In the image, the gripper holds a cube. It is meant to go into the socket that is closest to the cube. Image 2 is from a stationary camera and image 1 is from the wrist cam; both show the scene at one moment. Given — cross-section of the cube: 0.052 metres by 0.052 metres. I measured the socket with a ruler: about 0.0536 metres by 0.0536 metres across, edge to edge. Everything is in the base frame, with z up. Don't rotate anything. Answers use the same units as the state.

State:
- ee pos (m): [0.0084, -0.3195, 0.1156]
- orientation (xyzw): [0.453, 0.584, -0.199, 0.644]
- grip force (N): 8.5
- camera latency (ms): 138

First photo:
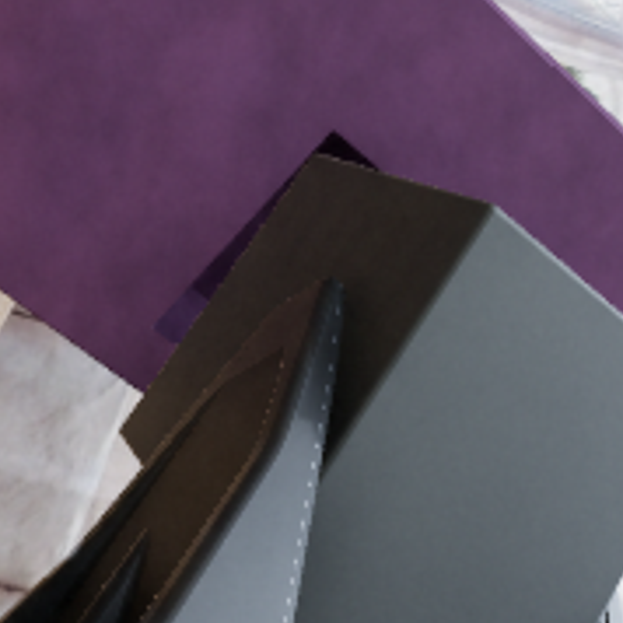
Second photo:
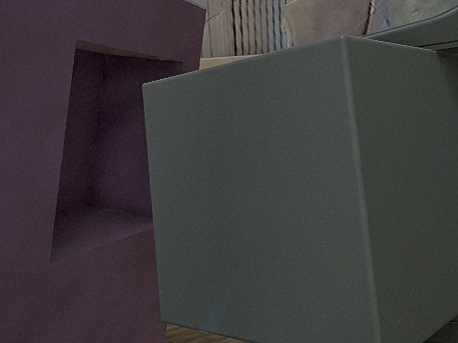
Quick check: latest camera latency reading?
138 ms
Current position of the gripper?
[0.0084, -0.3195, 0.1156]
